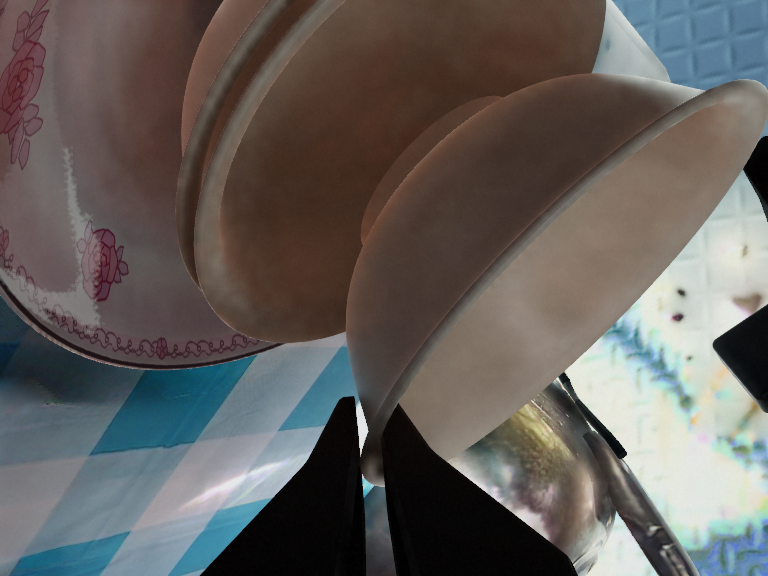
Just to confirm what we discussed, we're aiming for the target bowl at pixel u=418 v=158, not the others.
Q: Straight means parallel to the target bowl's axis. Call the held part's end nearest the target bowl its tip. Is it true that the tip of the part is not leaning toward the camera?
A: No
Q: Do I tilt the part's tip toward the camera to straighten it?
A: No.
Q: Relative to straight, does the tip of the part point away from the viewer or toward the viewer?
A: toward
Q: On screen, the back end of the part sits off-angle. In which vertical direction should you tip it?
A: Up
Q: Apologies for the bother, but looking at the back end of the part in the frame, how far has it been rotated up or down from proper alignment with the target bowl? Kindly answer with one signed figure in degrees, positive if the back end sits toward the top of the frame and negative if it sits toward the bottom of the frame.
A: -2°
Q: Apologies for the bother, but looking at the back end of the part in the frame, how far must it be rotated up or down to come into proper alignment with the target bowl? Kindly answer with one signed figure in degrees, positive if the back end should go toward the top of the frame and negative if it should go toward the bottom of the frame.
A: +2°
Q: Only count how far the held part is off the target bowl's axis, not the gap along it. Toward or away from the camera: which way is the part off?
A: Away from the camera
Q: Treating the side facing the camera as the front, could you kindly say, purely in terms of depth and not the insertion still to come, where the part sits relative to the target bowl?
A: Behind it
